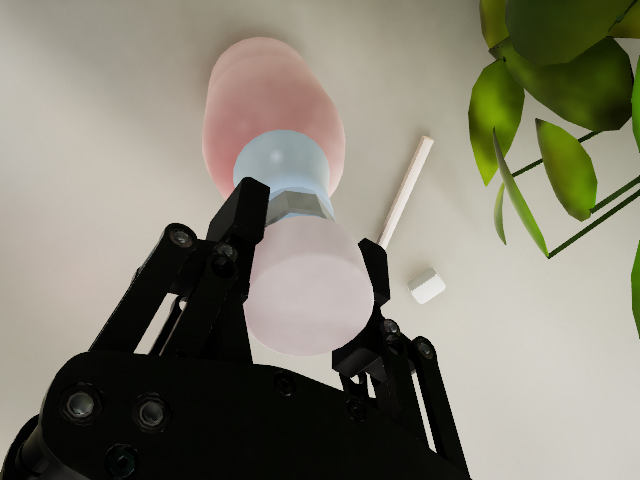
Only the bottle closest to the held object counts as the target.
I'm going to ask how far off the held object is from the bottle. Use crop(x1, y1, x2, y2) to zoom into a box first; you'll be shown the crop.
crop(140, 130, 400, 390)
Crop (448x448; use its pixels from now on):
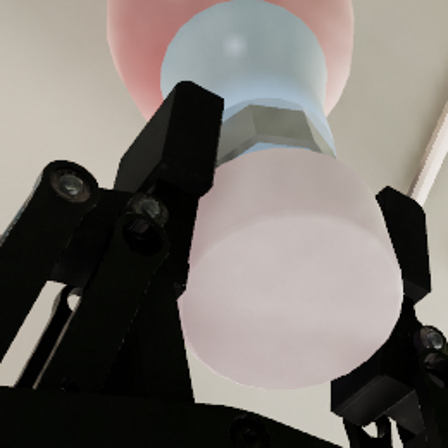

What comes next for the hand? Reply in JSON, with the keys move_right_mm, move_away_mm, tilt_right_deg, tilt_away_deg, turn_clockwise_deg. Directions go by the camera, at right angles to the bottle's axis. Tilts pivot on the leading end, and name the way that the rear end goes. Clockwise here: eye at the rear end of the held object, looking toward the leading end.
{"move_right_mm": 0.4, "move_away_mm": 5.2, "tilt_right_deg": 2, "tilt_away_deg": -4, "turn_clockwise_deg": 0}

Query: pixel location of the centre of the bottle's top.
(272, 200)

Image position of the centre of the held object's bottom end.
(279, 239)

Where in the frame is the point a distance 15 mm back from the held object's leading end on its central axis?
(290, 303)

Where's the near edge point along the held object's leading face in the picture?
(257, 150)

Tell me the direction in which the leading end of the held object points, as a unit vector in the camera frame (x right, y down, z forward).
[-0.12, -0.52, 0.85]

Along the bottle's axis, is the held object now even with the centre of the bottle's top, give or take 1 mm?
No

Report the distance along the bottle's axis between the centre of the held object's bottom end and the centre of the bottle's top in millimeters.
21.5 mm

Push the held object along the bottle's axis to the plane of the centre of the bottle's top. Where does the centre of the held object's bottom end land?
(264, 173)

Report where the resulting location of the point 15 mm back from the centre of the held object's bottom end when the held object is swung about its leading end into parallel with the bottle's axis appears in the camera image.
(293, 296)
